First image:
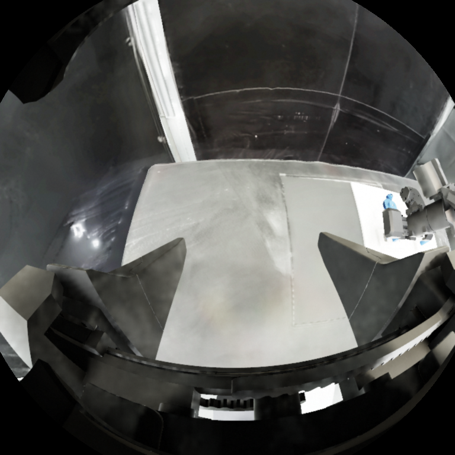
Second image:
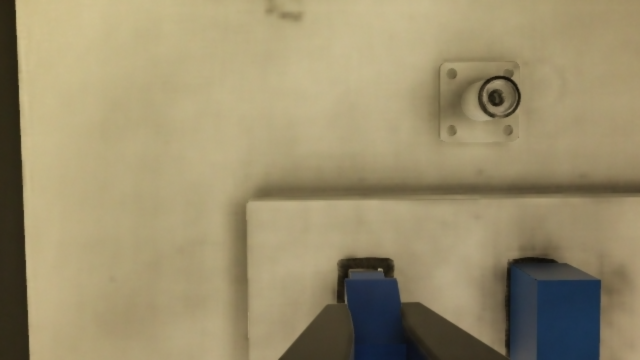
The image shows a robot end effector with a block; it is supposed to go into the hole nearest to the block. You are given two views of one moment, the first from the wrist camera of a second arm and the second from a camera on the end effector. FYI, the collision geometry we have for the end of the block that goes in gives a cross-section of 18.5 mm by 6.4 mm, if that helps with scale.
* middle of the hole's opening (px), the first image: [385, 237]
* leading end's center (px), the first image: [386, 235]
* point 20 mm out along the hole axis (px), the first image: [389, 234]
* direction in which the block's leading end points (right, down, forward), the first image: [0.09, 0.37, 0.92]
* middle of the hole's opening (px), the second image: [365, 313]
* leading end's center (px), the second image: [366, 315]
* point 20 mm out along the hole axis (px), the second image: [374, 344]
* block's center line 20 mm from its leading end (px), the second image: [375, 356]
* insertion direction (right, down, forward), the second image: [-0.01, -0.06, 1.00]
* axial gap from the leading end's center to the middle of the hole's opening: 7.6 mm
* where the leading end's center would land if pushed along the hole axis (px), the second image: [363, 305]
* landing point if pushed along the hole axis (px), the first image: [385, 236]
